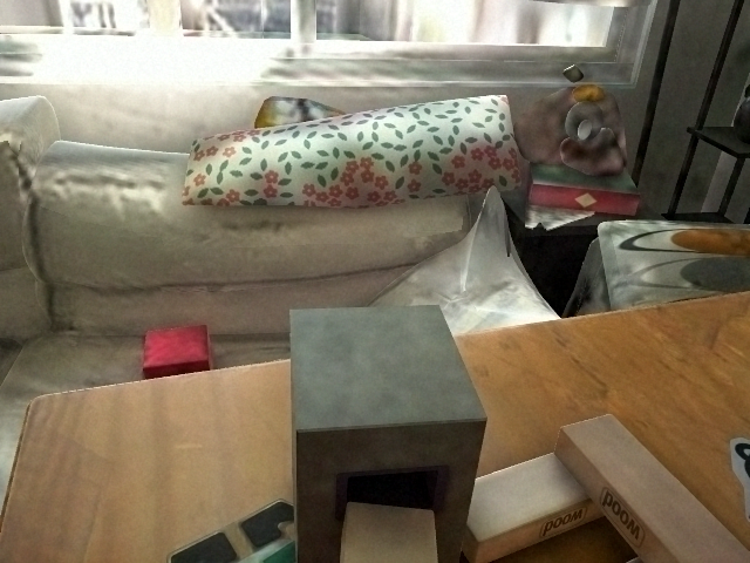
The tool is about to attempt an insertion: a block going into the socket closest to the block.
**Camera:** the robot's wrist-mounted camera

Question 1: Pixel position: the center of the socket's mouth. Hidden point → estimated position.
x=391, y=493
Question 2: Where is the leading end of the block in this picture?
x=387, y=521
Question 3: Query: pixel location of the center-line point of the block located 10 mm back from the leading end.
x=387, y=552
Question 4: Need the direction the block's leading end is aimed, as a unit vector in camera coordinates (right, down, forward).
[0.01, -0.52, 0.85]
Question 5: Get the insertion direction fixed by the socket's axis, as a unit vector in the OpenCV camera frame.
[-0.15, -0.51, 0.85]
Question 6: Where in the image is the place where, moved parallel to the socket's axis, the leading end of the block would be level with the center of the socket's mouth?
x=384, y=506
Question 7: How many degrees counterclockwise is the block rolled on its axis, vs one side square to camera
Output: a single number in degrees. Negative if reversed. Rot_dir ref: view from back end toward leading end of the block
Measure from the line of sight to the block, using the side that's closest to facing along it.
-9
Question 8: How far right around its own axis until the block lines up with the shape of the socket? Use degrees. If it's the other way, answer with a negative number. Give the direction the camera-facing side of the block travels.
-5
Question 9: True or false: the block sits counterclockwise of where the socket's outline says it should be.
False.
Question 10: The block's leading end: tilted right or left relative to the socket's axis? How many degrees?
right, 9 deg
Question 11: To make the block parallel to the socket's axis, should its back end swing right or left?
right
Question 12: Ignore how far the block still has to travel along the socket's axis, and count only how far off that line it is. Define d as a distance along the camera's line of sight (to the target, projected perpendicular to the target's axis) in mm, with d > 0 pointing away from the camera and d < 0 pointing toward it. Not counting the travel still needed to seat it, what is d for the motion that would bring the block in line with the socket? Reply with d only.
-5.1
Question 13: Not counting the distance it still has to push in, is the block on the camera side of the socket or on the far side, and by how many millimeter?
On the far side, 5.1 mm.
